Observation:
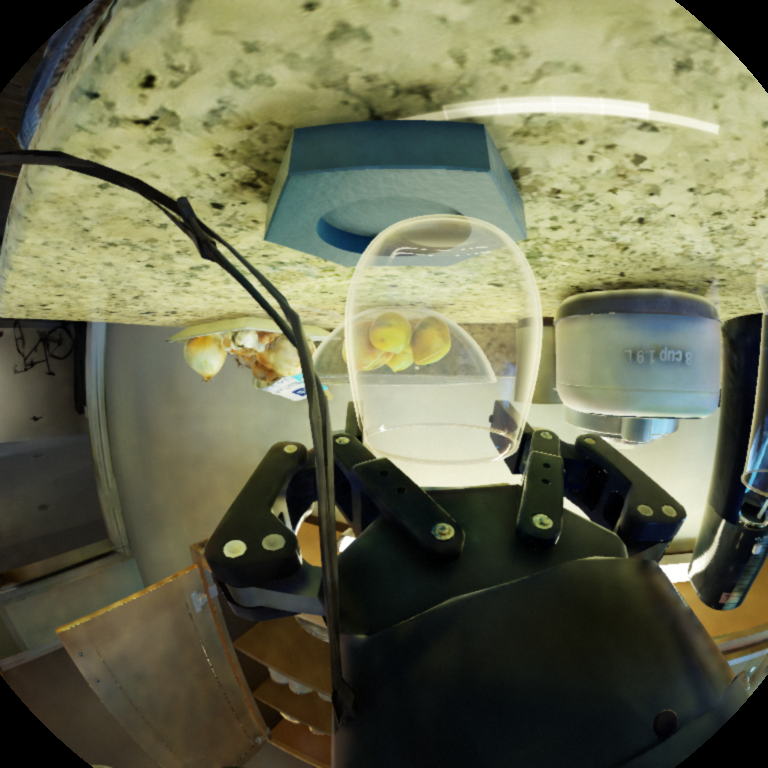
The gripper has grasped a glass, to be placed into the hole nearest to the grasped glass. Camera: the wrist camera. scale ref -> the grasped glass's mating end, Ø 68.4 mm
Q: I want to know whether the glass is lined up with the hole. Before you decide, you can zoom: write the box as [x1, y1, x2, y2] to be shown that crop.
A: [220, 120, 660, 560]
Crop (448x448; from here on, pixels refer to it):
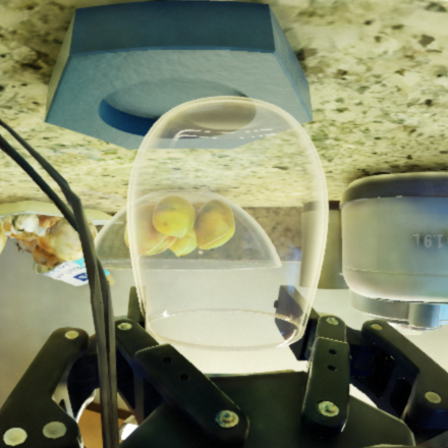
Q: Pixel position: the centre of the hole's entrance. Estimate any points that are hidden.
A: (177, 114)
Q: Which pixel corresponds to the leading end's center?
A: (227, 116)
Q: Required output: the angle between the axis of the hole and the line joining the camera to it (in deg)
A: 67
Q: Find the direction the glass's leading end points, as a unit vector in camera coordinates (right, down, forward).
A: [0.01, -1.00, -0.09]
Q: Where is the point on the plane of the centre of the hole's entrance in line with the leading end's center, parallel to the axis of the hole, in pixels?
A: (226, 110)
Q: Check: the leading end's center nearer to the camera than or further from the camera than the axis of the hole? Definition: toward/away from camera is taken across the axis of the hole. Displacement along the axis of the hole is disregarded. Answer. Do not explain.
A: Nearer
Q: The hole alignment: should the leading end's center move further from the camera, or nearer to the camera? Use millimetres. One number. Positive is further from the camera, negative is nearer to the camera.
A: 4.7
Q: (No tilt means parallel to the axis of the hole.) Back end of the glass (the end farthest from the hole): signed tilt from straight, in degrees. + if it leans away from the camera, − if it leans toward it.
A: 2°
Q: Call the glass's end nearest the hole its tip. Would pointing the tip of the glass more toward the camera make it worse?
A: Yes
